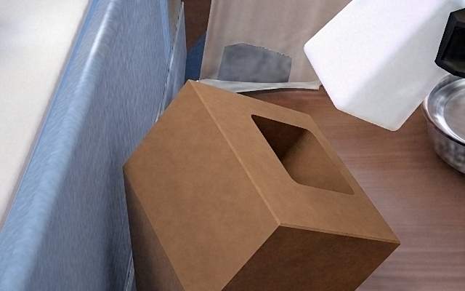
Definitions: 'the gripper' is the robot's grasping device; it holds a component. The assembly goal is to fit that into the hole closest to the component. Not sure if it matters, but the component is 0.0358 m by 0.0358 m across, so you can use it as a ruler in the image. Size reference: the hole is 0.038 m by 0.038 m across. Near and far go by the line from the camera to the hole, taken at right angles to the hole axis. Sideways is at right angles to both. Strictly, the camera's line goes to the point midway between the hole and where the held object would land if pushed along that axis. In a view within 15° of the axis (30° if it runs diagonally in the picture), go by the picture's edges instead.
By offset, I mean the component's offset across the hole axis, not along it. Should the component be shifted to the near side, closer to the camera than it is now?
Yes
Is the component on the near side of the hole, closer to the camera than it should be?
No
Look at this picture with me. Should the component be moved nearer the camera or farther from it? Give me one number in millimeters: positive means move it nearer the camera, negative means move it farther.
+6.0 mm
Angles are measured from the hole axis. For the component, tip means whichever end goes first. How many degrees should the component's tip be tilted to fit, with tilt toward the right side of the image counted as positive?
3°
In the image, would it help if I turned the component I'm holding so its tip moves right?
Yes
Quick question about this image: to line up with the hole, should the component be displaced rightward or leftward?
It should be displaced rightward.
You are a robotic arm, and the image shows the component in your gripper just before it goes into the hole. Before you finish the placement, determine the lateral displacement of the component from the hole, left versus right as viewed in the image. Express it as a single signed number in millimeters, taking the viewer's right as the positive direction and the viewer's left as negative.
-3.1 mm
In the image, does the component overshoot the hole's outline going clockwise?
Yes.
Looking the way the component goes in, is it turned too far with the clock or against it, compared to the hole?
With it
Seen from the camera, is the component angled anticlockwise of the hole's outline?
No
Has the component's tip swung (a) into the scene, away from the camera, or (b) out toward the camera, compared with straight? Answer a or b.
a
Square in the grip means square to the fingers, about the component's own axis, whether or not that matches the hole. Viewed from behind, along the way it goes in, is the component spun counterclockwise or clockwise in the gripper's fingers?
clockwise
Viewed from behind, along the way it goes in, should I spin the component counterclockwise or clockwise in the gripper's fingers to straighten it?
counterclockwise
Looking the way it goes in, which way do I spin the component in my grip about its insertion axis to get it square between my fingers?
Counterclockwise
